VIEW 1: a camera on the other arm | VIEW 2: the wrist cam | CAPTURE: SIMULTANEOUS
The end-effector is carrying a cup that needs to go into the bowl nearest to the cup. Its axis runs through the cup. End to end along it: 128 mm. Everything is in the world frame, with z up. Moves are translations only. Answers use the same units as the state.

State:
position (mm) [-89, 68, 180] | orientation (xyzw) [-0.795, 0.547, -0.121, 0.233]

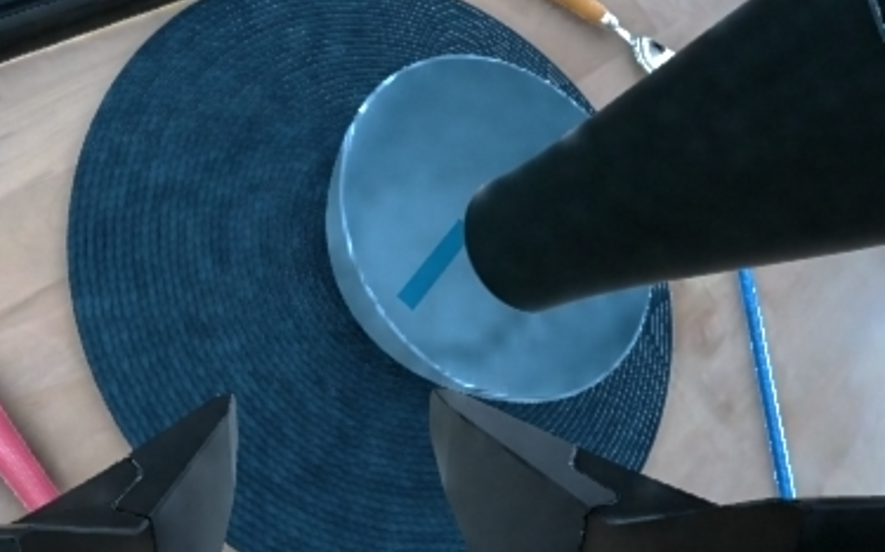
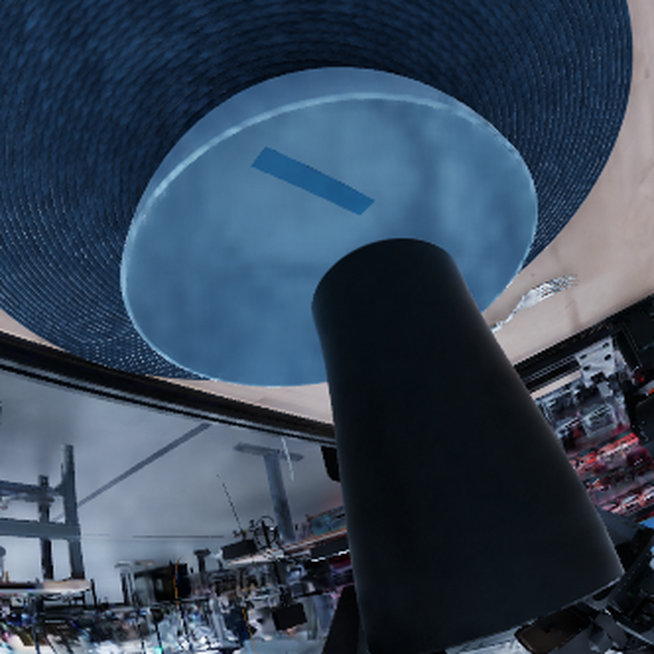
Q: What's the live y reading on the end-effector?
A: 68 mm
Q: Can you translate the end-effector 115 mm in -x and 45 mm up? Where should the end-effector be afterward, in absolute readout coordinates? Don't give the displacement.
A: [-204, 68, 225]
